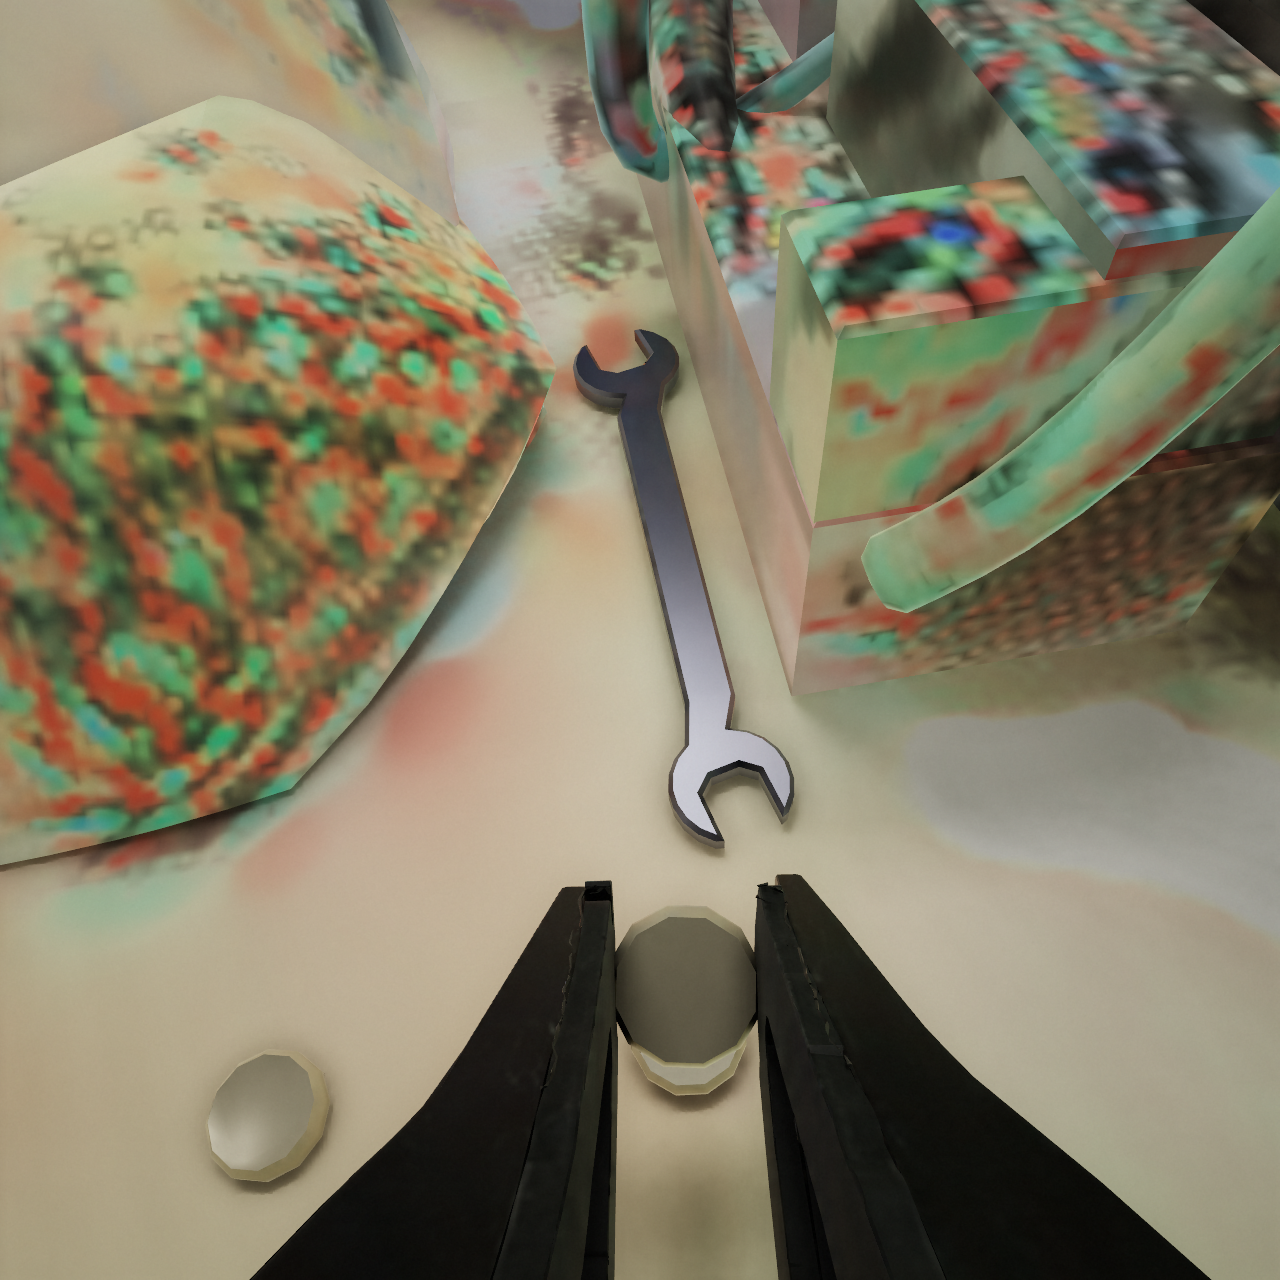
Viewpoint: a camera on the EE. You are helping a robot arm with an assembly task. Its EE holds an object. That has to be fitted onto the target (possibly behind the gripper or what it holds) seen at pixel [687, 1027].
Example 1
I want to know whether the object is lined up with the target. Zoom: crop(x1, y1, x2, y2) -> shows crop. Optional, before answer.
crop(580, 870, 900, 1190)
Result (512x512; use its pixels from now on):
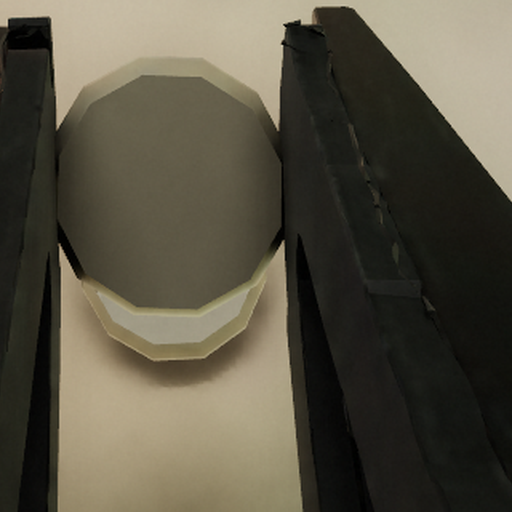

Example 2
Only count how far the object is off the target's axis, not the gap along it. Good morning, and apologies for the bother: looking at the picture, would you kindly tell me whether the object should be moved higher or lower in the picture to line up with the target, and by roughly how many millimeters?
Higher, by 2.0 mm

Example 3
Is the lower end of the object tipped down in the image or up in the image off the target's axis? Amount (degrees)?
up, 27.3 degrees

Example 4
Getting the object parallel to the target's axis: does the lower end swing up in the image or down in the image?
down
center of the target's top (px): [172, 251]
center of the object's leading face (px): [167, 174]
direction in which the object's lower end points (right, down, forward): [0.02, 0.13, 0.99]

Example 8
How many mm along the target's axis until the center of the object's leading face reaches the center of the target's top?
Can't tell exactly when looking along the axis: about 20 to 35 mm. A side view would settle it.
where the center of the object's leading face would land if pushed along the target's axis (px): [177, 276]
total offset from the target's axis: 2.0 mm
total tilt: 27.4 degrees
